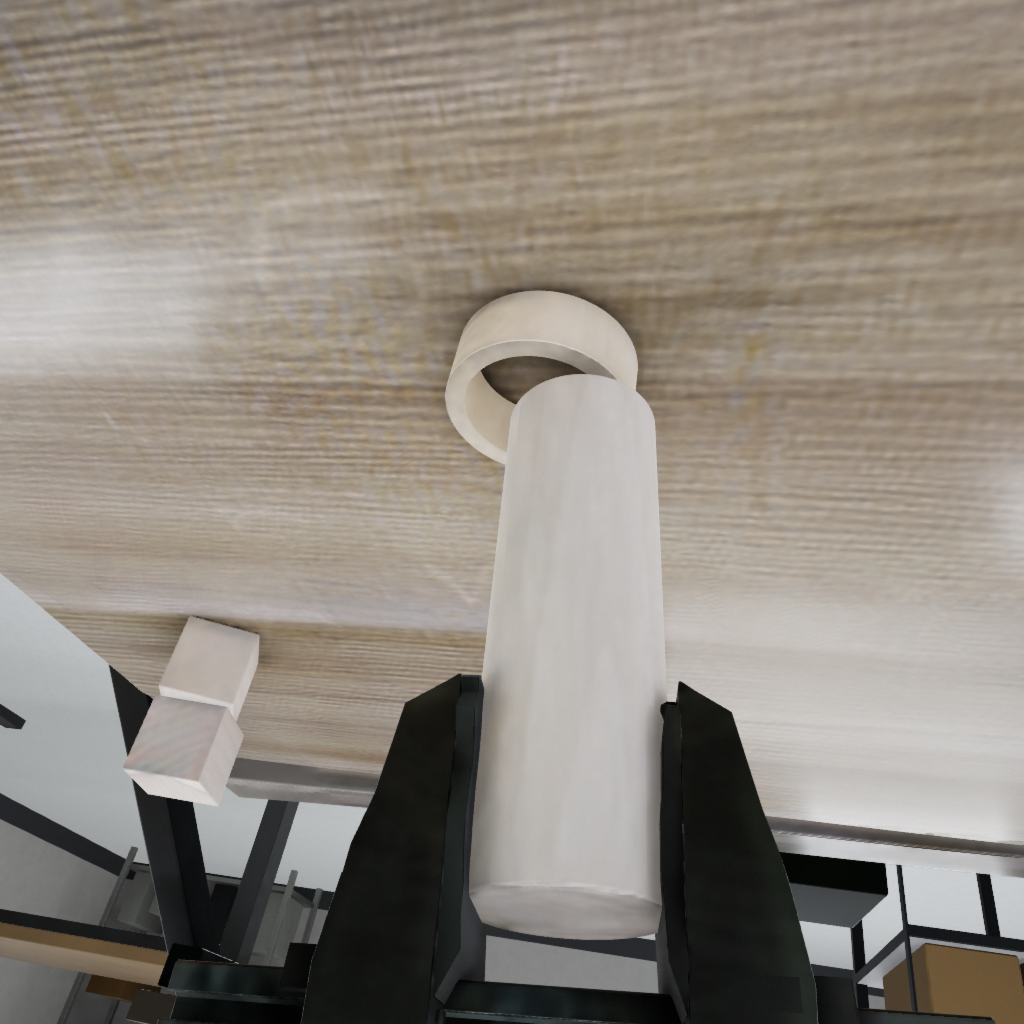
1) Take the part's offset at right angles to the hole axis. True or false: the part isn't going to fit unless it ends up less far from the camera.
False

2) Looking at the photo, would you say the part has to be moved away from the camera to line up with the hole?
Yes

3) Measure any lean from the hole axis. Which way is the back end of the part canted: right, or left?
It's canted right.

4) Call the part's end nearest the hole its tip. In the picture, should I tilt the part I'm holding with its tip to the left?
No

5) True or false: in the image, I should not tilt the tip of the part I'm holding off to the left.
True

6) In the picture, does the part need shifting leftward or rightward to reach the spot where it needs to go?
It needs shifting leftward.

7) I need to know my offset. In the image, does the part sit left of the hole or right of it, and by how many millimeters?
Right of it, 10 mm

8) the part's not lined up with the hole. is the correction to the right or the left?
to the left

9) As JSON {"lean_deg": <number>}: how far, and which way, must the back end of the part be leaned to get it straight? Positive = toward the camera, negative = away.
{"lean_deg": -2}

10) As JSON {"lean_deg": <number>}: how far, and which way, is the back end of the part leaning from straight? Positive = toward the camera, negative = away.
{"lean_deg": 2}
